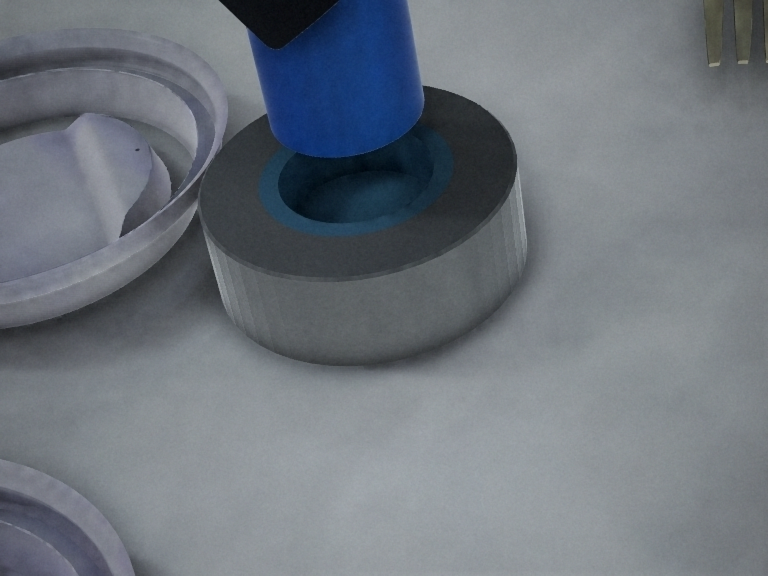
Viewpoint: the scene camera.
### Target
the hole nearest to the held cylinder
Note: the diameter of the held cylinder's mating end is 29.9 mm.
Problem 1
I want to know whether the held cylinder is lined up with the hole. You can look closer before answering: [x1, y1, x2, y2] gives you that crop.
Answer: [250, 0, 550, 300]
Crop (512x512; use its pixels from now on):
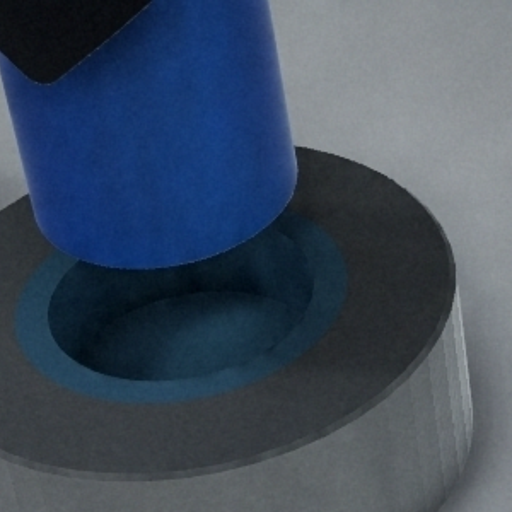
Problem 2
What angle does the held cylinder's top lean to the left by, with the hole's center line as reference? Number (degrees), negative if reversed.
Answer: 0
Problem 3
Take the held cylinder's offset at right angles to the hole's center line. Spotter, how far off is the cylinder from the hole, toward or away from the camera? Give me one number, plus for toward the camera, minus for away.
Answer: -3.0 mm
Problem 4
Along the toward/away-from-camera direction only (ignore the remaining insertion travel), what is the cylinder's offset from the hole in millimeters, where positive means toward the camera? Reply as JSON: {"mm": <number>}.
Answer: {"mm": -3.0}
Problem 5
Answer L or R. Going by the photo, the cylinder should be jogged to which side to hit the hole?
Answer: L
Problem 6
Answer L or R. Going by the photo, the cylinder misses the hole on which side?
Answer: R
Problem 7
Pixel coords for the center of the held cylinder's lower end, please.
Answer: (166, 191)
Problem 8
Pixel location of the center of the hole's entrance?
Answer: (180, 296)
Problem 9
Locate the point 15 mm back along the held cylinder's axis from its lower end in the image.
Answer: (143, 77)
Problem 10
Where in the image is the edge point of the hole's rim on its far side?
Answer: (165, 220)
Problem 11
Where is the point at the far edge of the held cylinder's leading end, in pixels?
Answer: (152, 120)
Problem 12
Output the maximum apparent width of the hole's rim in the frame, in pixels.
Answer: 269
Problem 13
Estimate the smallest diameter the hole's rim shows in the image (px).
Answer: 158
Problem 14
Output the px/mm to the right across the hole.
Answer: 8.8
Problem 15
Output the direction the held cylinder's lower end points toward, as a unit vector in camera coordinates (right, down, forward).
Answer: [0.15, 0.76, 0.64]
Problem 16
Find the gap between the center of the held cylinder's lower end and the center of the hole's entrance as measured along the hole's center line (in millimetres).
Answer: 12.4
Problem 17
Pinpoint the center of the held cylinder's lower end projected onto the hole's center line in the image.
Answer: (163, 207)
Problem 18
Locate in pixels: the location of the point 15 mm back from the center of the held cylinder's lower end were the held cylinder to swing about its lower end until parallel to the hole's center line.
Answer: (144, 78)
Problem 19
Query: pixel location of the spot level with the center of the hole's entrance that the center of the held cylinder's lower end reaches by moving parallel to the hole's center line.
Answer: (183, 279)
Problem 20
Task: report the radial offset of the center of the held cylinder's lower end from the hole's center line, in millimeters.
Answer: 3.0
